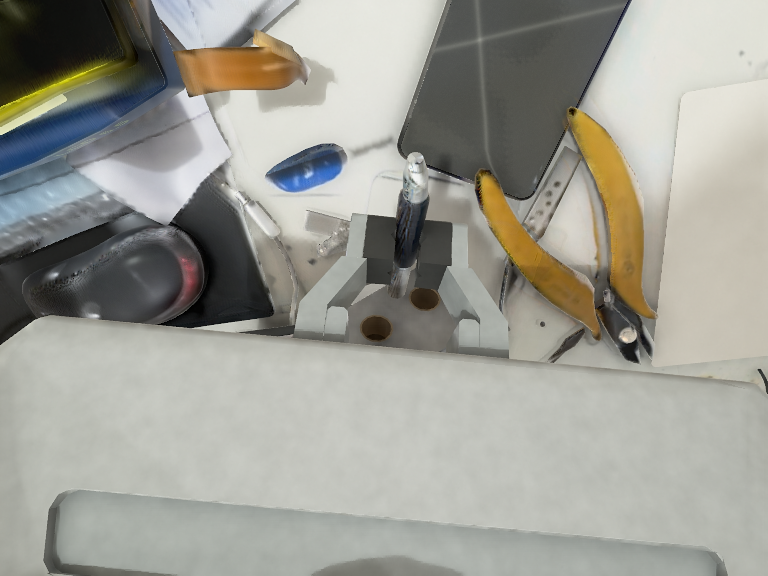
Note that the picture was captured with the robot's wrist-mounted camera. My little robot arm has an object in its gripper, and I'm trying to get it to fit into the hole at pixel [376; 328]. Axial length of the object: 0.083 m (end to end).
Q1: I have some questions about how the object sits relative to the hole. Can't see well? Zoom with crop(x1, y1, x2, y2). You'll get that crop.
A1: crop(340, 230, 470, 360)
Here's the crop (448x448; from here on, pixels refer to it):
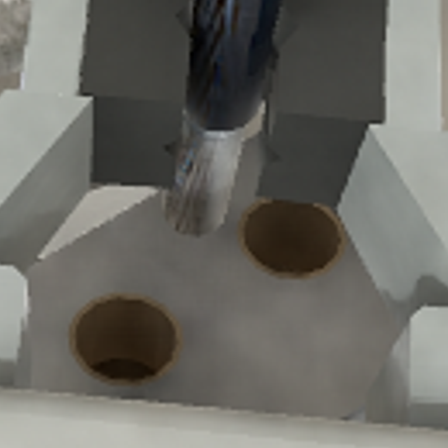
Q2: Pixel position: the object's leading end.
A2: [193, 212]
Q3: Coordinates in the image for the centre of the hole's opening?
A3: [125, 338]
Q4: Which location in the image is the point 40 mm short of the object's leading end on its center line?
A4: [216, 47]
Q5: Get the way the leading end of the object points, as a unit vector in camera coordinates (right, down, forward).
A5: [-0.03, 0.42, 0.91]
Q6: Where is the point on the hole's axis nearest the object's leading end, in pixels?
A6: [129, 283]
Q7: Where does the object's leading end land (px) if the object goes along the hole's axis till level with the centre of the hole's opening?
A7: [186, 269]
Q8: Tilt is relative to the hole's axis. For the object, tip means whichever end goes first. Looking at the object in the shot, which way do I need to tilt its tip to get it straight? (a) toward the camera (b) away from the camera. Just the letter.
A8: a
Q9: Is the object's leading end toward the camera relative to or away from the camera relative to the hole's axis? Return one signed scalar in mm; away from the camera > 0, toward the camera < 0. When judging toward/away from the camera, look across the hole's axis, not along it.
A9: +10.9
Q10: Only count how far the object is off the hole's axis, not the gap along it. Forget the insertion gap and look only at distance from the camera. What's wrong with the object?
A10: Too far from the camera.
